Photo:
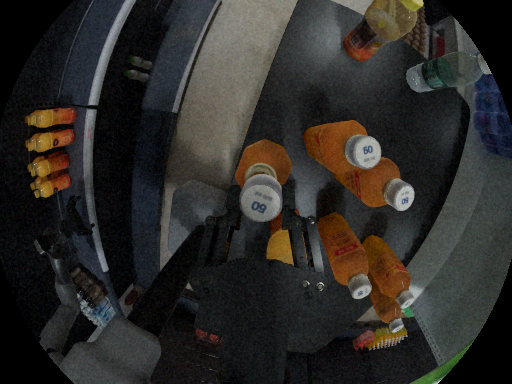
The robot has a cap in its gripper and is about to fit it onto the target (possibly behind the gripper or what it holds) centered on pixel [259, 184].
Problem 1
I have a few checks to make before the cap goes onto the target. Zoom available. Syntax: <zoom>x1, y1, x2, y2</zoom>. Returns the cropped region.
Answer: <zoom>220, 130, 320, 230</zoom>
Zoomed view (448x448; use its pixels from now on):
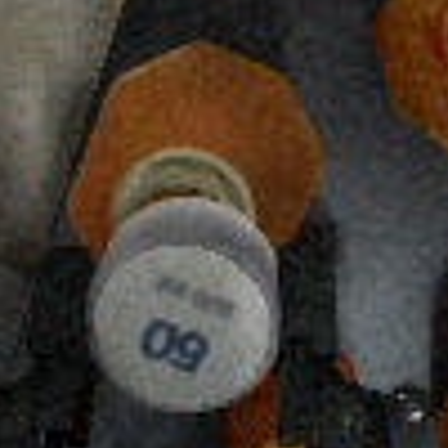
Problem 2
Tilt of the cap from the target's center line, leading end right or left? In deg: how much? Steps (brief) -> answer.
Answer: Leading end at [189, 283]
20 mm back along its center line: [182, 327]
If it were straight, that would be at [179, 324]
The difference has a component of 3.1 px right
At about 6.35 px/mm, that's 3.1 / 6.35 = 0.5 mm
Its back end leans asin(0.5 / 20) = 1° that way, so its leading end points left
So: left, 1°
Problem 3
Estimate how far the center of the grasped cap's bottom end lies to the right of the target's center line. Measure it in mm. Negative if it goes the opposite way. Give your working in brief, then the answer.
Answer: Leading end at [189, 283], target at [175, 242]
Gap along the axis ≈ 22.4 mm
Pushed straight on, it lands at [197, 248]
Its miss has a component of 23.2 px right
Scale that way ≈ 4.85 px/mm
Offset = 23.2 / 4.85 = 4.8 mm
So: 4.8
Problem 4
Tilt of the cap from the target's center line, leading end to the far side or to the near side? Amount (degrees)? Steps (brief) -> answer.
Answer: Leading end at [189, 283]
20 mm back along its center line: [182, 327]
If it were straight, that would be at [179, 324]
The difference has a component of 2.9 px to the far side
At about 5.88 px/mm, that's 2.9 / 5.88 = 0.5 mm
Its back end leans asin(0.5 / 20) = 1° that way, so its leading end points to the near side
So: near side, 1°
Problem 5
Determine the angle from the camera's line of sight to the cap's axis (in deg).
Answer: 21°
